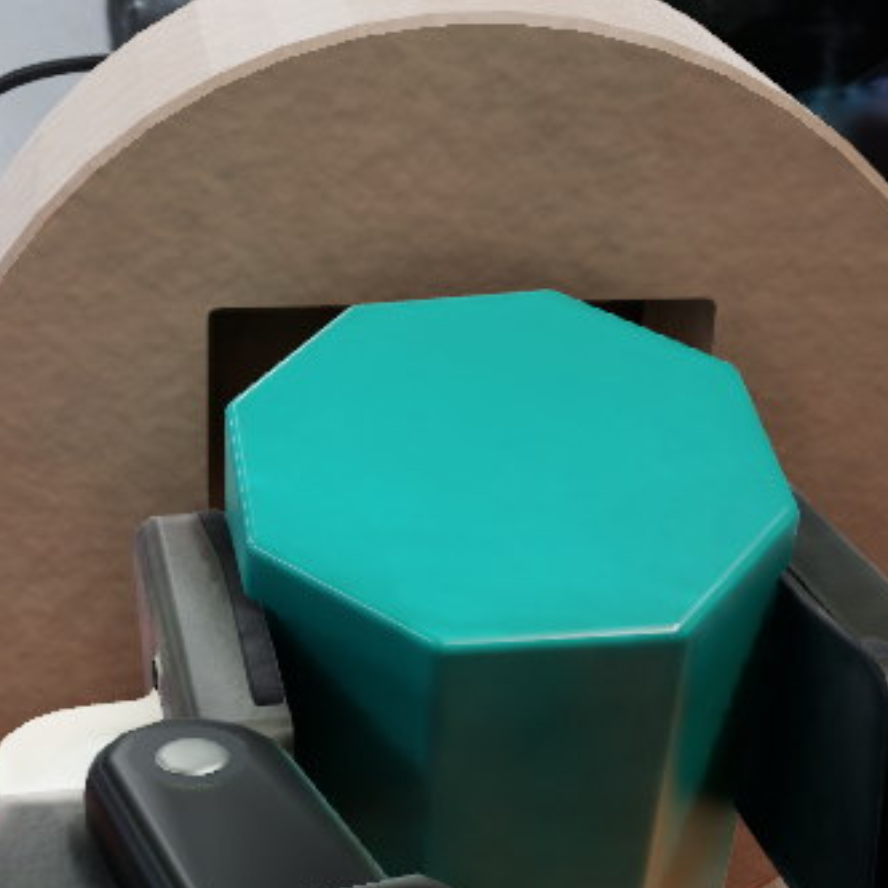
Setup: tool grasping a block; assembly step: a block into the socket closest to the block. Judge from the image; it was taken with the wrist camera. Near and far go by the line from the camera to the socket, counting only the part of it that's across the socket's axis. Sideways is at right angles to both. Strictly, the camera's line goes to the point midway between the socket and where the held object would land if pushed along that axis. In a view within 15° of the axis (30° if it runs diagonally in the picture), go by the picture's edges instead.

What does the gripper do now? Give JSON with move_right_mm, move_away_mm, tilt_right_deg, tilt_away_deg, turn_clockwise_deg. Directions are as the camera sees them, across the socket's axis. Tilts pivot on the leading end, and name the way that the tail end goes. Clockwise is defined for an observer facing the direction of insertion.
{"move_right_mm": -0.4, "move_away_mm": 9.3, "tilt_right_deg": 2, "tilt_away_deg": -17, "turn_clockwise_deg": 2}

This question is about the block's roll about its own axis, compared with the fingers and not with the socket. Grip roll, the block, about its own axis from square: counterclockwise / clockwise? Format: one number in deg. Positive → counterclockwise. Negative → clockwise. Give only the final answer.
0

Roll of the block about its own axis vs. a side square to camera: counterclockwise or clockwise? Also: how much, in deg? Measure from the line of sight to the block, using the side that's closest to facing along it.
clockwise, 16°

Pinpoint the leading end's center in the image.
[436, 494]

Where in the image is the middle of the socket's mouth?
[450, 546]

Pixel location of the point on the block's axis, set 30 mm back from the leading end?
[522, 768]

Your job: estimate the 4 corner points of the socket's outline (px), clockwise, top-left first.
[207, 308], [716, 297], [676, 766], [207, 772]

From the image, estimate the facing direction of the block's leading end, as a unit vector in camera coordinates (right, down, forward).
[-0.05, -0.60, 0.80]

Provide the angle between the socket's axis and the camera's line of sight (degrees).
27°

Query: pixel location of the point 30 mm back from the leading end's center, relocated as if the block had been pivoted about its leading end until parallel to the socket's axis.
[502, 671]

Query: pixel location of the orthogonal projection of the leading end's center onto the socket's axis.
[467, 591]

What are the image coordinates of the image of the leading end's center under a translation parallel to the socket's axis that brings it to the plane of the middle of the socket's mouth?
[421, 452]
